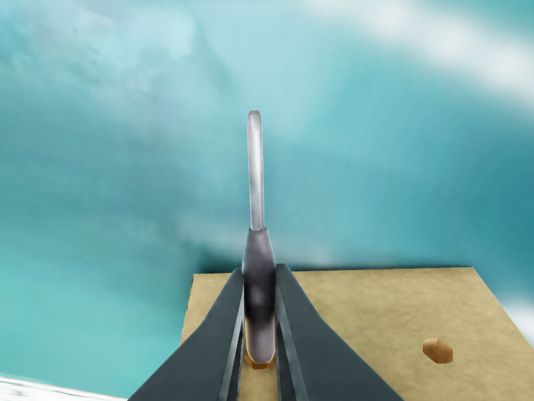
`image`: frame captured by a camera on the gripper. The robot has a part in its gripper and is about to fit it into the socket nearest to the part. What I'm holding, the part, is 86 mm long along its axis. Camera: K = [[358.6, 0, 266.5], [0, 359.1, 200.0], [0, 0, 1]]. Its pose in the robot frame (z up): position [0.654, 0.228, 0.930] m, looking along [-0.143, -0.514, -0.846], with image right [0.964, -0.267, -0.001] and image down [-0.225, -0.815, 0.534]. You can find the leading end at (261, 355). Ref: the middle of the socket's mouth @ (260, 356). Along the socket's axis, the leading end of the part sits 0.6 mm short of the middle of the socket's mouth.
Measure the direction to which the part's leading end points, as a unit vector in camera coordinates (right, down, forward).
[0.01, 0.88, 0.48]
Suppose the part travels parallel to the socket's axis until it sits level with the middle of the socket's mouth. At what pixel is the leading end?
(261, 356)
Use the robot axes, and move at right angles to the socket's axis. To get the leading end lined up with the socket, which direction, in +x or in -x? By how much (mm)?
-x, 0.5 mm
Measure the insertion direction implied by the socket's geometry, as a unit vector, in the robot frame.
[-0.26, -0.96, 0.00]
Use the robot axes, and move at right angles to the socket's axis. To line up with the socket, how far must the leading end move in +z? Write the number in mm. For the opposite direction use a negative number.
-0.1
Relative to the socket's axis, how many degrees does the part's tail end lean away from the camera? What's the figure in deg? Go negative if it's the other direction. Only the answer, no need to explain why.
4
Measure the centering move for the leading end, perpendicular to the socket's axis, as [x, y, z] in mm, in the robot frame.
[-0.5, 0.1, -0.1]
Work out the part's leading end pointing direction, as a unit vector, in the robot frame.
[-0.25, -0.97, 0.07]
